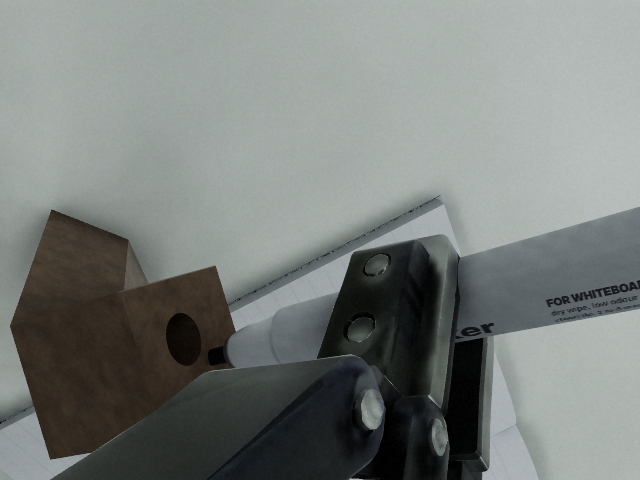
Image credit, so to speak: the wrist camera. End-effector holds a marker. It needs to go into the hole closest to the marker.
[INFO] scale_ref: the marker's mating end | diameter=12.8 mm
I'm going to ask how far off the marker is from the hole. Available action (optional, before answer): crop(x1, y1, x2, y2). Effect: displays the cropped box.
crop(90, 190, 380, 480)
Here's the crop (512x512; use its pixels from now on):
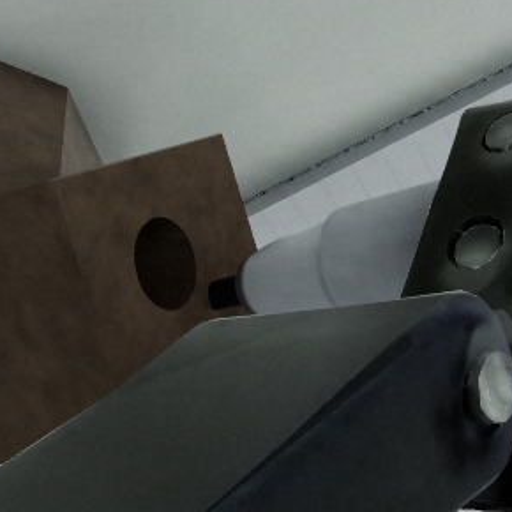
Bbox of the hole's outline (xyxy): [134, 217, 196, 310]
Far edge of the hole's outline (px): (194, 257)
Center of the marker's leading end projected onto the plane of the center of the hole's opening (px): (205, 297)
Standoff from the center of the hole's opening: 1 mm
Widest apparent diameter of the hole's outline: 94 px
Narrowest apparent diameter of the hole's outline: 60 px
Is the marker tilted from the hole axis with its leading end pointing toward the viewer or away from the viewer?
Away
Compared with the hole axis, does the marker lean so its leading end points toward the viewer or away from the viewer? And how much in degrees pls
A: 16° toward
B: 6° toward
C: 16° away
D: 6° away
D
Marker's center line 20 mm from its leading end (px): (313, 272)
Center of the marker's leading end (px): (210, 296)
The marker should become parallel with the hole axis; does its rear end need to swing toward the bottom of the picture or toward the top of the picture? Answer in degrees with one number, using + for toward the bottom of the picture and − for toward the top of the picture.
0
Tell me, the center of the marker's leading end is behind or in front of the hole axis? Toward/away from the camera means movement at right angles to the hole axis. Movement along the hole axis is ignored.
Behind
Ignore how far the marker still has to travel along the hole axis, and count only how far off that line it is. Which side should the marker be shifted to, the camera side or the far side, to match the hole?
The camera side, 8 mm.
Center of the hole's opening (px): (166, 263)
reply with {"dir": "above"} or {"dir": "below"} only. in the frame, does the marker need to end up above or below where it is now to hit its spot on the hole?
{"dir": "above"}
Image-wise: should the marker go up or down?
Up
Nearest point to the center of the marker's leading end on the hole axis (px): (171, 261)
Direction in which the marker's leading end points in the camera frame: [-0.84, 0.28, 0.48]
